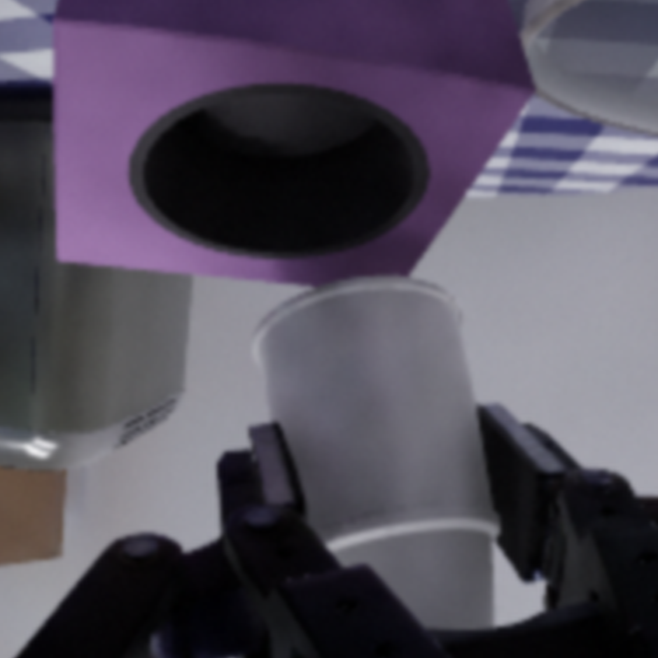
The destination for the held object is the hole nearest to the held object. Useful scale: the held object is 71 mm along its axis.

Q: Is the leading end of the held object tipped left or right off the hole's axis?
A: Left

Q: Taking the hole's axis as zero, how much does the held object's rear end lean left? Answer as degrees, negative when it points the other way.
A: -6.6

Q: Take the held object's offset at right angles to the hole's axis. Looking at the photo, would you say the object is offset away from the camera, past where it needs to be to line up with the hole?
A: Yes

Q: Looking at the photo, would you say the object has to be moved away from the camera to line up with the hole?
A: No

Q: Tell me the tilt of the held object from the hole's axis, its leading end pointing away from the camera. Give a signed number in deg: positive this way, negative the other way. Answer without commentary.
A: 3.7

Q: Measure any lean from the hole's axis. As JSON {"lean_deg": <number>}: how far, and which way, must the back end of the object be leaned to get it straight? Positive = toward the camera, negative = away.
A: {"lean_deg": -3.7}
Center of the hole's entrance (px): (279, 183)
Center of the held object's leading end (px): (357, 332)
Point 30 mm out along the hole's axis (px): (281, 324)
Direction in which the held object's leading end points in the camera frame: [-0.05, -0.83, 0.55]
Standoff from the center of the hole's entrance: 16.2 mm
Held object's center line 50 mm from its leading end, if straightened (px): (365, 565)
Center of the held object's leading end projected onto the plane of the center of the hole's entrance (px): (353, 267)
